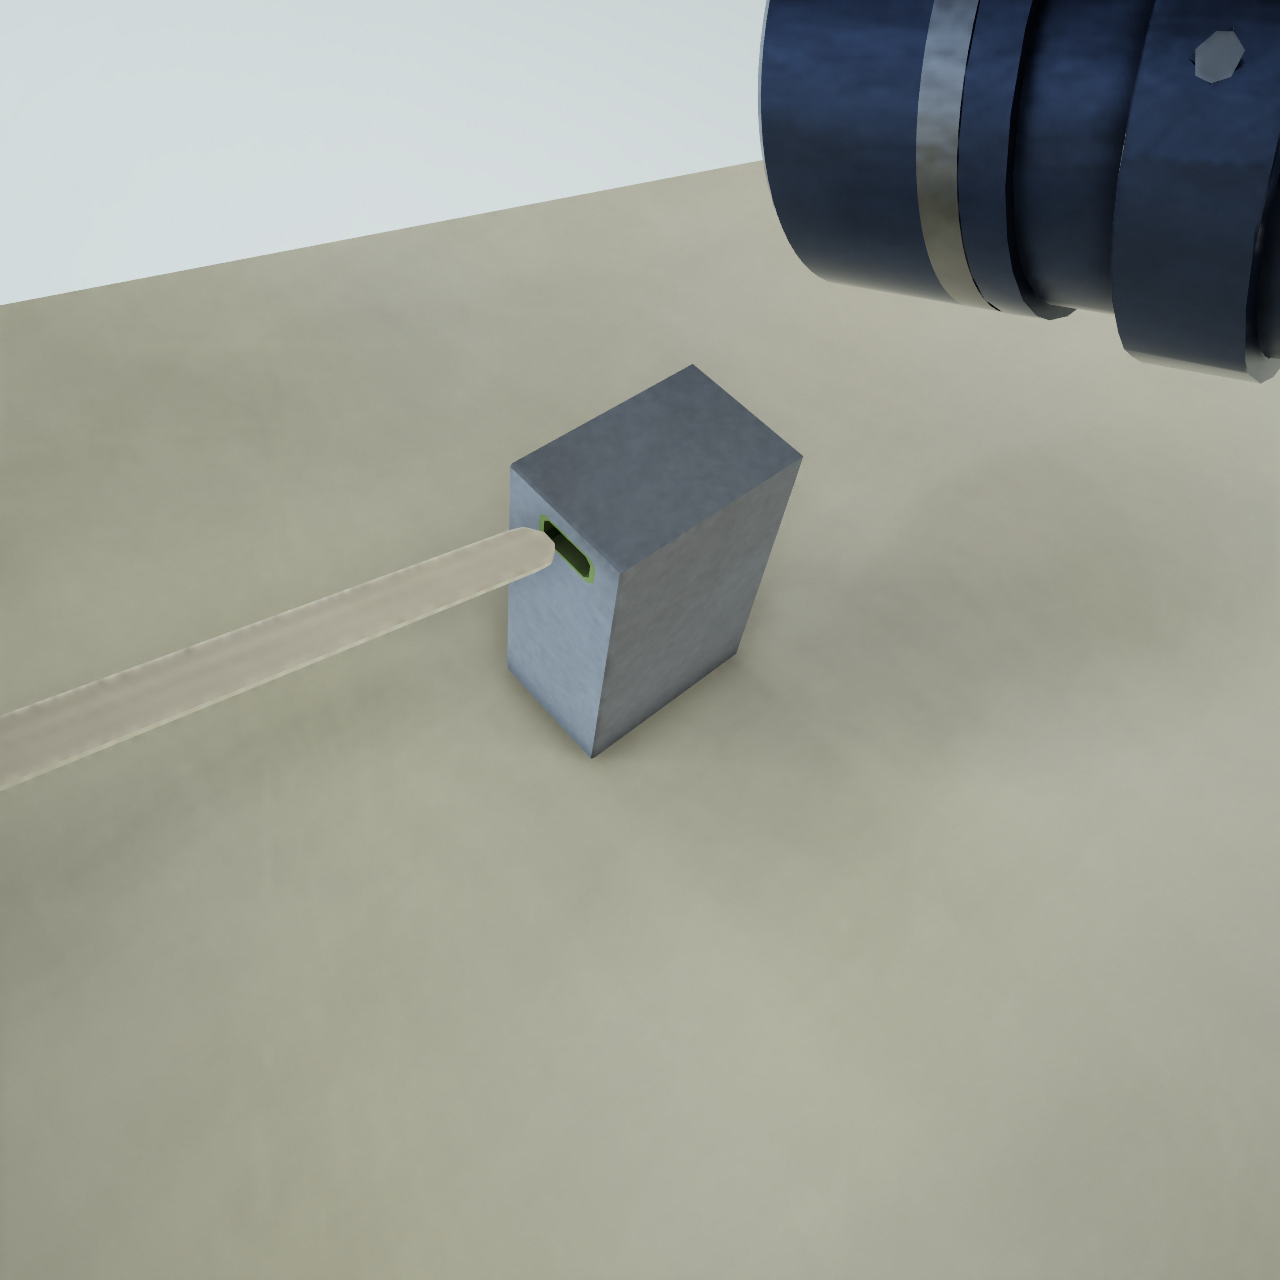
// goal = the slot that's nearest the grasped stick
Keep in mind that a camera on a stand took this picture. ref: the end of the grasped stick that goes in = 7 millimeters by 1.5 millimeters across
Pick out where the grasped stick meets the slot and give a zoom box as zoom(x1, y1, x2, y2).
zoom(390, 330, 690, 630)
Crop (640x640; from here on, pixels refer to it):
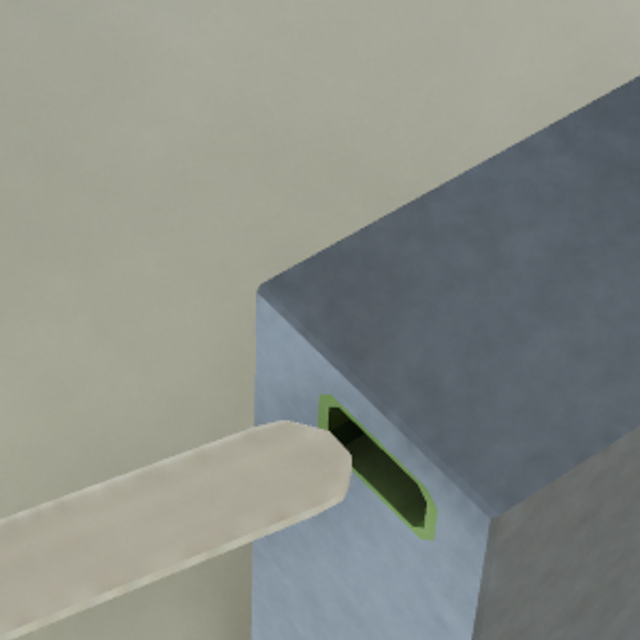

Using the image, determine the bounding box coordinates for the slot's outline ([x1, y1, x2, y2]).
[327, 407, 426, 527]

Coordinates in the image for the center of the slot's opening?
(376,467)

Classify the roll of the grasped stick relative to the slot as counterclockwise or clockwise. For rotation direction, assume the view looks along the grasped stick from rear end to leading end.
clockwise

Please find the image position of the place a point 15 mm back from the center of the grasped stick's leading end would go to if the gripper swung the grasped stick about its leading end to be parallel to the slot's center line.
(143,567)

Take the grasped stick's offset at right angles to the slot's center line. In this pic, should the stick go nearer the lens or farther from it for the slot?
Farther

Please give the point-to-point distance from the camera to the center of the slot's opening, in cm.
15.2 cm

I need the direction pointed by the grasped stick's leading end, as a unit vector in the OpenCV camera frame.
[0.67, -0.34, 0.66]

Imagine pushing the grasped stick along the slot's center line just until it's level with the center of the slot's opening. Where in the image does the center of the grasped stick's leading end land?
(388,419)

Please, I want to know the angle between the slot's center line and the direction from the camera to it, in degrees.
65°

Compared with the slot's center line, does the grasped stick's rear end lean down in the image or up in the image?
up

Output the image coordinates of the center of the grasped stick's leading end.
(336,450)

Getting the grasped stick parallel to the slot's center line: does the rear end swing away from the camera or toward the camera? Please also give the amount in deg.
away, 15°

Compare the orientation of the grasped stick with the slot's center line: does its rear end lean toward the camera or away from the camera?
toward

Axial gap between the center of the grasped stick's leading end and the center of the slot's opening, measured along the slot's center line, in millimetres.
4.3 mm
